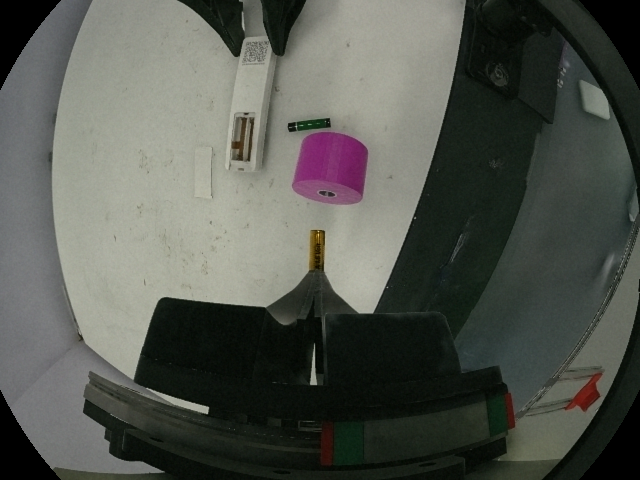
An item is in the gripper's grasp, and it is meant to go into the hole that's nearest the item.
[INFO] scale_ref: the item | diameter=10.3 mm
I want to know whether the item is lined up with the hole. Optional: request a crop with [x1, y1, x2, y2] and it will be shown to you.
[240, 130, 390, 280]
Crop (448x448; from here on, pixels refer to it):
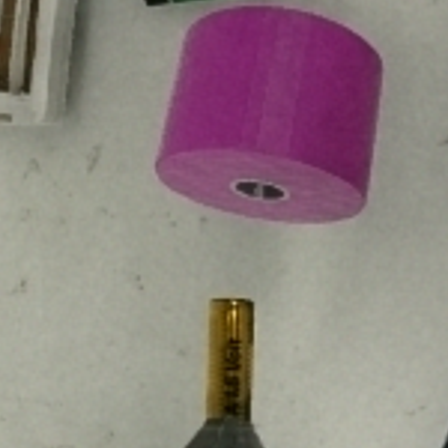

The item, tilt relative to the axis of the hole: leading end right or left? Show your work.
Leading end at [232, 299]
20 mm back along its center line: [229, 390]
If it were straight, that would be at [216, 388]
The difference has a component of 13.0 px right
At about 4.55 px/mm, that's 13.0 / 4.55 = 2.9 mm
Its rear end leans asin(2.9 / 20) = 8° that way, so its leading end points left
=> left

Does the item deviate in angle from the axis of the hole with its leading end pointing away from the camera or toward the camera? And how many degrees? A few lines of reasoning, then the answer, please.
If it were straight, the item would be seen about 81° from end-on
It's seen about 85° from end-on
Its rear end leans 85 - 81 = 4° away from the camera, so its leading end points toward the camera
=> toward, 4°
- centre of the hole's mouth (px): [259, 190]
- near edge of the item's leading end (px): [232, 297]
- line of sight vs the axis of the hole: 72°
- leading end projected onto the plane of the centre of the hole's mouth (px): [253, 177]
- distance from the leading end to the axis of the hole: 9.4 mm
